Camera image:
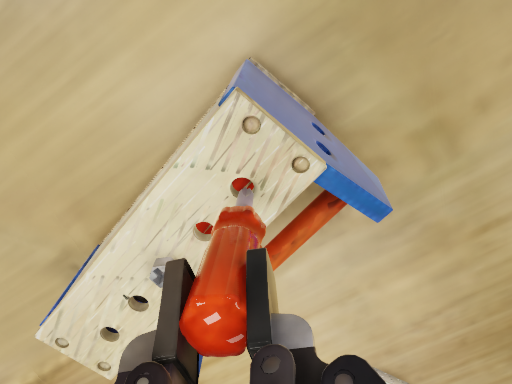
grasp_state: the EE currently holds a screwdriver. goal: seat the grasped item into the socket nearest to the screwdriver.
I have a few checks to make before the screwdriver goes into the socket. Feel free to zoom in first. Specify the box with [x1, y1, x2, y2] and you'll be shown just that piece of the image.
[200, 140, 300, 240]
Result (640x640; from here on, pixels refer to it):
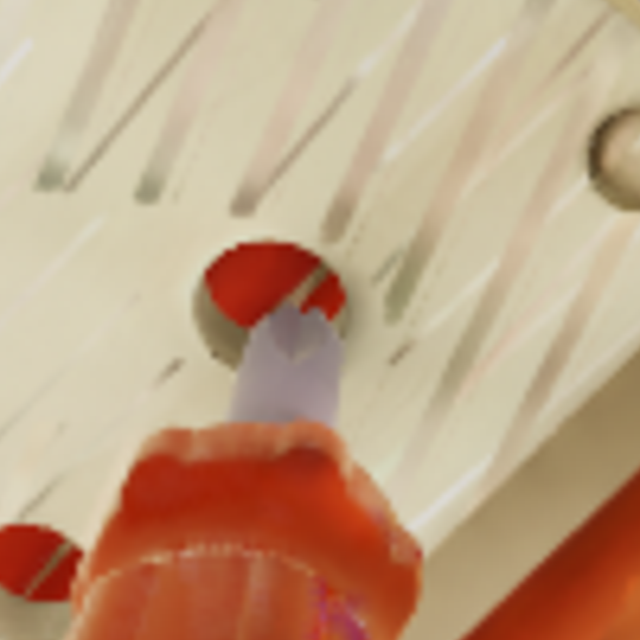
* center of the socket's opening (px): (270,310)
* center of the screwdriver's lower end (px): (300,325)
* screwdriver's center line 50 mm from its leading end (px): (259,534)
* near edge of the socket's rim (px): (282,241)
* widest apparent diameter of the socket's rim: 154 px
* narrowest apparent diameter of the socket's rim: 136 px
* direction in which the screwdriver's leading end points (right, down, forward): [0.04, -0.32, 0.94]
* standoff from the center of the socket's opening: 0.0021 m
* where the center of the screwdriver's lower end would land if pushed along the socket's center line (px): (302,315)

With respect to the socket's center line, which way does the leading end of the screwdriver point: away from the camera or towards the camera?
away

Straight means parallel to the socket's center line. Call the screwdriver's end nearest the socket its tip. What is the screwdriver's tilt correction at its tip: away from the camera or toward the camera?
The tip needs 7° toward the camera.
